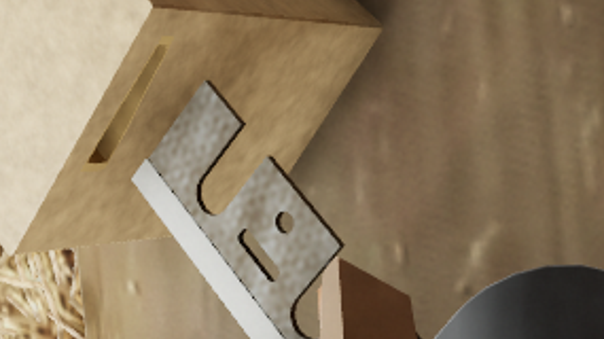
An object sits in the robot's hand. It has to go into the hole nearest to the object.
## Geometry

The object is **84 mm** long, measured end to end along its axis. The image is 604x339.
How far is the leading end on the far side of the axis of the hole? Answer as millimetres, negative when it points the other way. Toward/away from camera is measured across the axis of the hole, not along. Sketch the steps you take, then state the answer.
Leading end at (170, 130), hole at (129, 105)
Gap along the axis ≈ 8.0 mm
Pushed straight in, it lands at (145, 102)
Its miss has a component of 7.7 px to the far side
Scale that way ≈ 3.12 px/mm
Offset = 7.7 / 3.12 = 2.5 mm
So: 2.5
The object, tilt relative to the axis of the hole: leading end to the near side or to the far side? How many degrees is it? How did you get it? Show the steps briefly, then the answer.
If it were straight, the object would be seen about 58° from end-on
It's seen about 63° from end-on
Its rear end leans 63 - 58 = 5° to the far side, so its leading end points to the near side
So: Near side, 5 deg
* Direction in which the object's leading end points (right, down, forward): [-0.60, -0.69, 0.41]
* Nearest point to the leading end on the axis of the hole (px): (155, 134)
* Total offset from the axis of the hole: 3.5 mm
